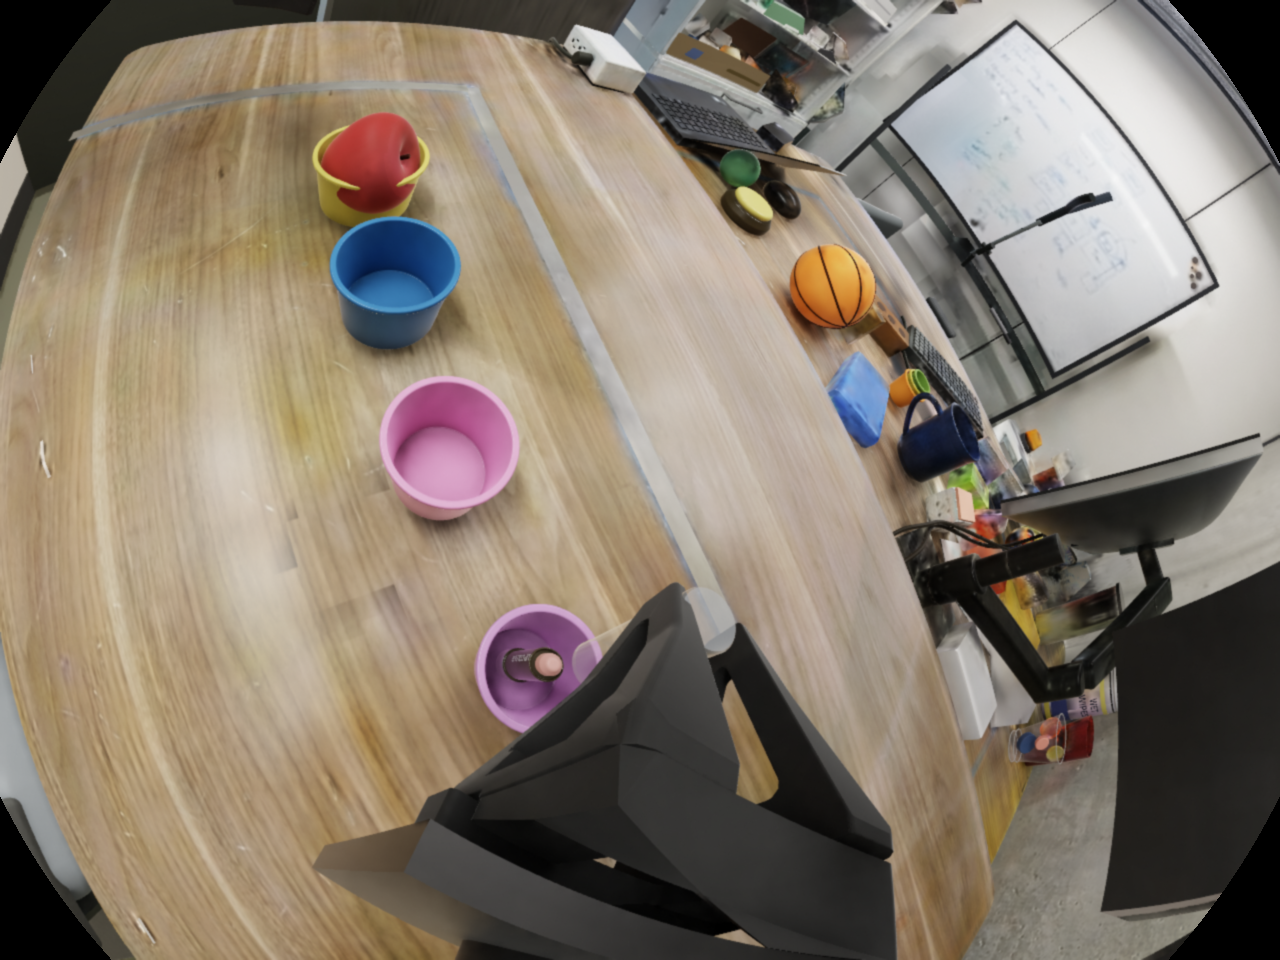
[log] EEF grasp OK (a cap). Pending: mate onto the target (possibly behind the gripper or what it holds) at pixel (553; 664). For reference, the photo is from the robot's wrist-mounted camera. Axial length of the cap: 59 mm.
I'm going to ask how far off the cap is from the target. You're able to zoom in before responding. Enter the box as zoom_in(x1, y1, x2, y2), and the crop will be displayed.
zoom_in(530, 620, 650, 740)
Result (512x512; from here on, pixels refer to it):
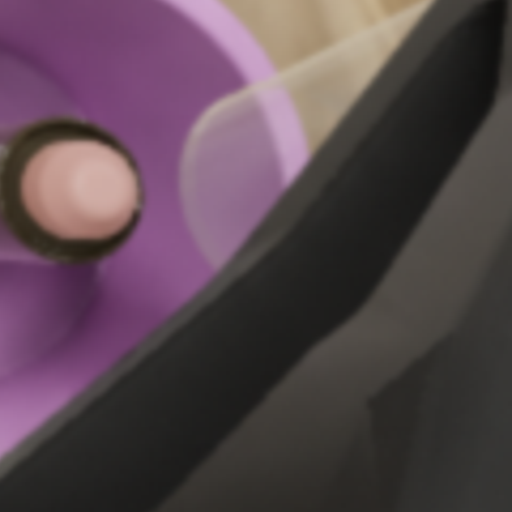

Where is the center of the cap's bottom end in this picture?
x=287, y=199

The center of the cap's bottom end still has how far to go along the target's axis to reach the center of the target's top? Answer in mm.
36.1 mm

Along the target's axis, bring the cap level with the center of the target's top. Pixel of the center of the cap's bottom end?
x=134, y=201

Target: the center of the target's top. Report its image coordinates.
x=102, y=189

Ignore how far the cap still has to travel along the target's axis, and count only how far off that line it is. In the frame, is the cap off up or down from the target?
down

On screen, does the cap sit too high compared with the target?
No

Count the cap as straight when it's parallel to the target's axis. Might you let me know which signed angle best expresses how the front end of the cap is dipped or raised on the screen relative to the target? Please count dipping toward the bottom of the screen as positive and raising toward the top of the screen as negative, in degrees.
+10.4°

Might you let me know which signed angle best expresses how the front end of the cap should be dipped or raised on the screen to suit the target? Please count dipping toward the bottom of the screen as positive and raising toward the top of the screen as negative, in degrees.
-10.4°

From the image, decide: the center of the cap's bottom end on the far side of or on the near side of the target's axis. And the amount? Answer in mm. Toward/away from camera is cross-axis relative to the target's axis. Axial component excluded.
far side, 3.3 mm

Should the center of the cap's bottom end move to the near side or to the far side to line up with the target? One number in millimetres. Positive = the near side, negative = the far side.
3.3

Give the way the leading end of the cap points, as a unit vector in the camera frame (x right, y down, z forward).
[-0.57, 0.48, 0.66]
